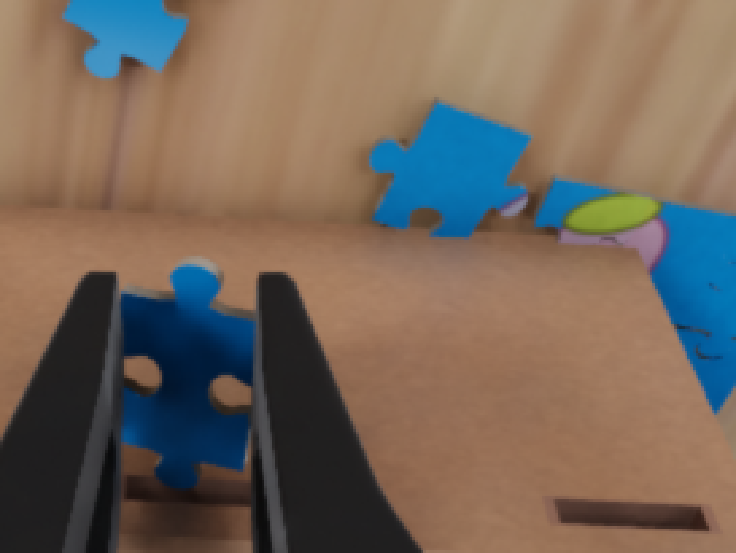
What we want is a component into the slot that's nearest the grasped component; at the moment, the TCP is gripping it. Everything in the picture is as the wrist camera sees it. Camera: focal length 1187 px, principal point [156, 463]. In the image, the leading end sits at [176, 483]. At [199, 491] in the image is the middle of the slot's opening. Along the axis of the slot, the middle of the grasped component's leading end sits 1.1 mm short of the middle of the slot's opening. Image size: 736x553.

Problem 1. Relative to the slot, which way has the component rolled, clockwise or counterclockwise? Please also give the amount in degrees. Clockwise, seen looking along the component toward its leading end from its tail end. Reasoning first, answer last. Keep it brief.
Across its leading end, its midline runs from [156, 478] to [197, 488]
Matched to the slot, that would run from [155, 482] to [198, 485]
So it's rolled about 15° clockwise
So: 15 degrees clockwise
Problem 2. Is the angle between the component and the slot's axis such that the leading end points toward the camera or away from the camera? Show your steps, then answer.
Leading end at [176, 483]
30 mm back along its center line: [198, 261]
If it were straight, that would be at [193, 266]
The difference has a component of 5.4 px away from the camera
At about 5.73 px/mm, that's 5.4 / 5.73 = 0.9 mm
Its tail end leans asin(0.9 / 30) = 2° that way, so its leading end points toward the camera
So: toward
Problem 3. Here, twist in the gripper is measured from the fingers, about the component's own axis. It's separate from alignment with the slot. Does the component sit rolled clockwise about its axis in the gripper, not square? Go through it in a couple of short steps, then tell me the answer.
Across its leading end, its midline runs from [156, 478] to [197, 488]
Square in the fingers, that would run from [155, 482] to [198, 485]
So it's rolled about 14° clockwise
So: yes
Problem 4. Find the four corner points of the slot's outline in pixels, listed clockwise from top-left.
[125, 475], [272, 483], [274, 507], [123, 499]
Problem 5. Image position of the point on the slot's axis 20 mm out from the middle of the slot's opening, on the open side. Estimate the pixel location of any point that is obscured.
[212, 356]
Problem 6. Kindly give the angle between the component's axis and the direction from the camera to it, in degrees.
47
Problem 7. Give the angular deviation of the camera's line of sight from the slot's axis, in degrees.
45
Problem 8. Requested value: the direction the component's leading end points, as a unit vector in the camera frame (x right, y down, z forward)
[-0.06, 0.74, 0.67]
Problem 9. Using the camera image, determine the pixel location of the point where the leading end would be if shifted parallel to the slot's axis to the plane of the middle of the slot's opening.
[176, 490]
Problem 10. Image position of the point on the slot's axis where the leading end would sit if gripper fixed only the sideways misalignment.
[199, 484]
